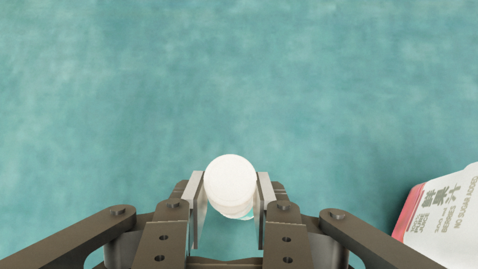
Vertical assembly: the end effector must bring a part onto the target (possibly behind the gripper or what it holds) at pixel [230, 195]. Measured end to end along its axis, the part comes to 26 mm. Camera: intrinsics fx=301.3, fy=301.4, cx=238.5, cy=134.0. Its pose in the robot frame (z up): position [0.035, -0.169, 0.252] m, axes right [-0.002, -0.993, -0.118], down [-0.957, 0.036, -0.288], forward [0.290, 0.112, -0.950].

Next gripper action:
Swing the part's rear end 9° left and 5° down in the image, pivoting on its leading end. Move the part 2.0 mm down in the image. Then push it straight on.

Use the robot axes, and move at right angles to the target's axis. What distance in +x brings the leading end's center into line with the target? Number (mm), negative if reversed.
-2.0

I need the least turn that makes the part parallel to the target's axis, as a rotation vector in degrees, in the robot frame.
[-9, -5, 0]

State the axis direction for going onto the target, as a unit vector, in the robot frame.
[0.00, 0.00, -1.00]

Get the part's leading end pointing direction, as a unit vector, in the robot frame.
[-0.09, 0.15, -0.98]

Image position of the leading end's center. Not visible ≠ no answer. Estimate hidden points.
[229, 190]

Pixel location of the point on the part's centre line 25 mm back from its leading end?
[230, 179]

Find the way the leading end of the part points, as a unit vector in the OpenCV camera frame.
[-0.03, 0.38, 0.93]

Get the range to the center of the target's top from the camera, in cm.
17.2 cm

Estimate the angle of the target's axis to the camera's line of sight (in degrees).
10°

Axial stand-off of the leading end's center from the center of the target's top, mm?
Can't tell exactly when looking along the axis: roughly 0 to 13 mm. A look from the side would settle it.

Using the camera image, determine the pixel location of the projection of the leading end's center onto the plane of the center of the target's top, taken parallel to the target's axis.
[231, 191]

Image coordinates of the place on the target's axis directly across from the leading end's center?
[229, 194]

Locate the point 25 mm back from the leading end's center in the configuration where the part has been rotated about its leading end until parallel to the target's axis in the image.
[222, 184]
